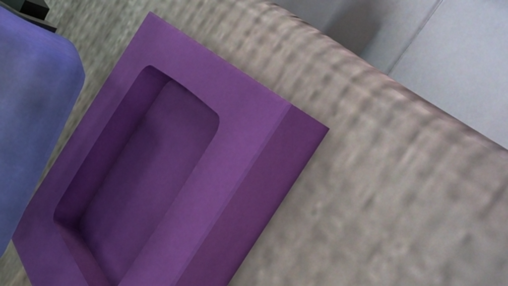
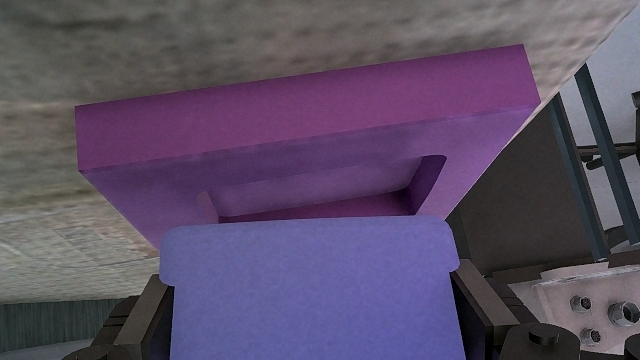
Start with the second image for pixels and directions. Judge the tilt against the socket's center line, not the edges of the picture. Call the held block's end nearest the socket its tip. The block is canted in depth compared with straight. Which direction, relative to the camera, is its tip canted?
Away from the camera

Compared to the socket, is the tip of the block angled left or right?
Right.

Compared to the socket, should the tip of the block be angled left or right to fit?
Left.

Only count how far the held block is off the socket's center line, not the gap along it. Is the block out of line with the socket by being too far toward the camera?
Yes

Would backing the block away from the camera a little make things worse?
No

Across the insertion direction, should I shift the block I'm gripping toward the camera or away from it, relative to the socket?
I should shift it away from the camera.

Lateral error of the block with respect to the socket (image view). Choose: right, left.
Left

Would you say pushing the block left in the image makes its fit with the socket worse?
Yes
